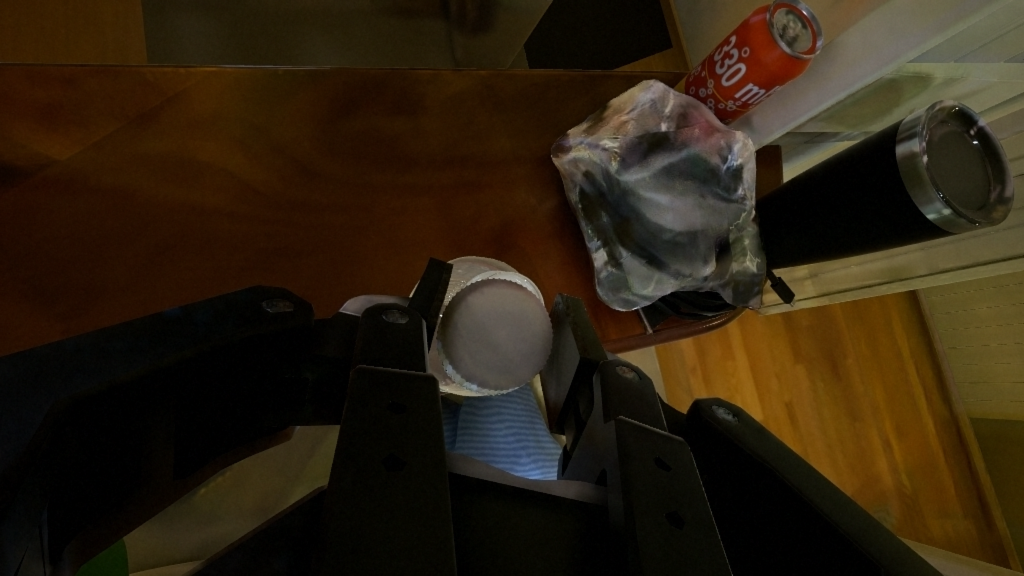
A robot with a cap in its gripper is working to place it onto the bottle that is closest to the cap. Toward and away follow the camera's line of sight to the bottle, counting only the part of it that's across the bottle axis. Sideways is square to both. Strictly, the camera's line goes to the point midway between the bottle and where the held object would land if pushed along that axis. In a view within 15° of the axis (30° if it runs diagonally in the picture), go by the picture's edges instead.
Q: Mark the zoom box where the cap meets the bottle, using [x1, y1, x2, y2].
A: [300, 180, 600, 480]
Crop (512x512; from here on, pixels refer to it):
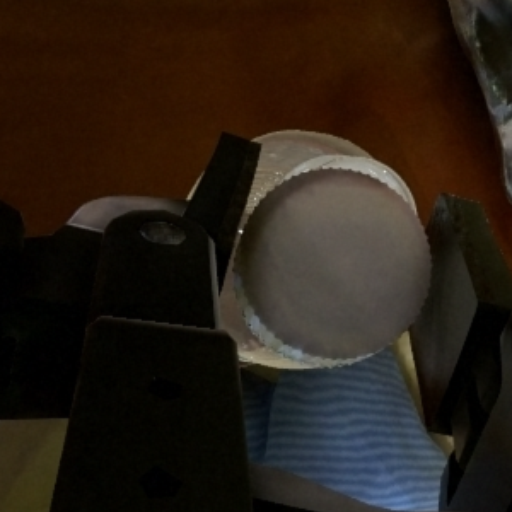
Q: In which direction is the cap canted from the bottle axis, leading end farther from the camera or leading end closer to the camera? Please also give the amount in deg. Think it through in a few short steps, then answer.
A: If it were straight, the cap would be seen about 15° from end-on
It's seen about 13° from end-on
Its rear end leans 15 - 13 = 2° closer to the camera, so its leading end points farther from the camera
=> 2° farther
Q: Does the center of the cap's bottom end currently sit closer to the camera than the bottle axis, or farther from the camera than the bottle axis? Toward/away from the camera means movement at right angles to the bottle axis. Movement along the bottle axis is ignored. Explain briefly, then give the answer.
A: Leading end at (323, 276), bottle at (358, 217)
Gap along the axis ≈ 17.8 mm
Pushed straight on, it lands at (300, 283)
Its miss has a component of 80.1 px closer to the camera
Scale that way ≈ 4.97 px/mm
Offset = 80.1 / 4.97 = 16.1 mm
=> closer
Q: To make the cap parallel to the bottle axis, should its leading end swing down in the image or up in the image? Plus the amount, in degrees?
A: 7° up
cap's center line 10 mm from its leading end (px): (333, 265)
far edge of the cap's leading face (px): (401, 239)
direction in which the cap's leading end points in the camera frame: [-0.19, 0.28, 0.94]
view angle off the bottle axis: 19°
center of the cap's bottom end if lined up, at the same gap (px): (388, 201)
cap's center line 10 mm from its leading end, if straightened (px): (339, 270)
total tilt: 8°
